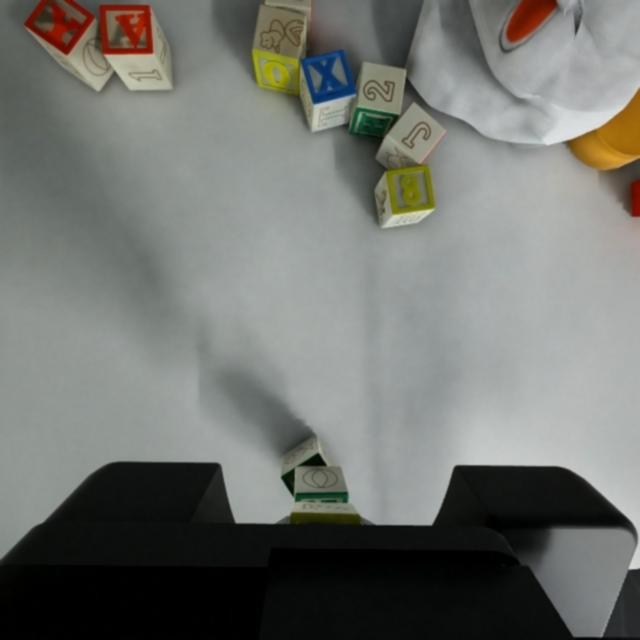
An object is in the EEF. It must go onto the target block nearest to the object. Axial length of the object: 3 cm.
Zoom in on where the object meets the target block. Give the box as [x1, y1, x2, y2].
[270, 420, 450, 600]
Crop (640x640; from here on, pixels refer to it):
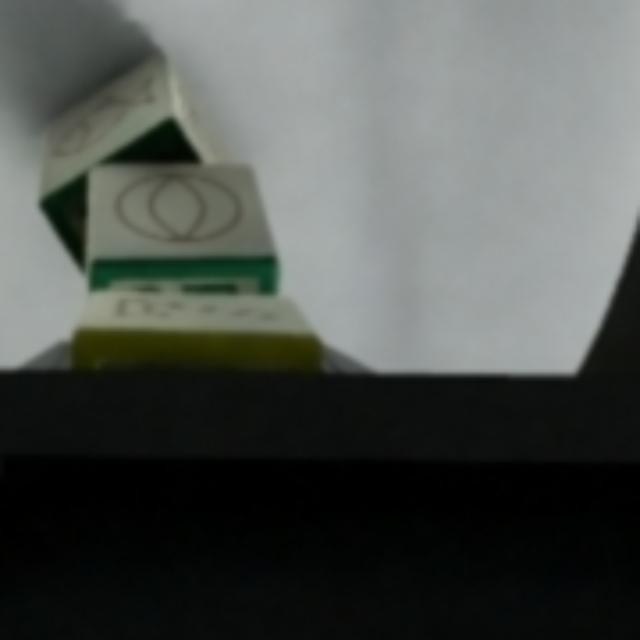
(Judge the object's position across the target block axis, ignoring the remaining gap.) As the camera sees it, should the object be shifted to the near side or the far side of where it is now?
the far side
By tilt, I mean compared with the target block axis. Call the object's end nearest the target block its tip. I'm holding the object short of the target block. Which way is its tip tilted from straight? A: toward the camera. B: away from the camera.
B
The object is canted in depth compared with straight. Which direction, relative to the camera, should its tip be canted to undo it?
Toward the camera
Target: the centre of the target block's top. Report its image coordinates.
(182, 354)
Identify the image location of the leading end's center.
(189, 417)
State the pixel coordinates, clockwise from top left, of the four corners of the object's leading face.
(87, 288), (295, 295), (299, 558), (73, 550)
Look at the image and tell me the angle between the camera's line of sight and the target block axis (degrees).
35
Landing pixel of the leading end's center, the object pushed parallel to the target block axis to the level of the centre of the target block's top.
(178, 328)
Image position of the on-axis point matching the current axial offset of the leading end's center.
(193, 447)
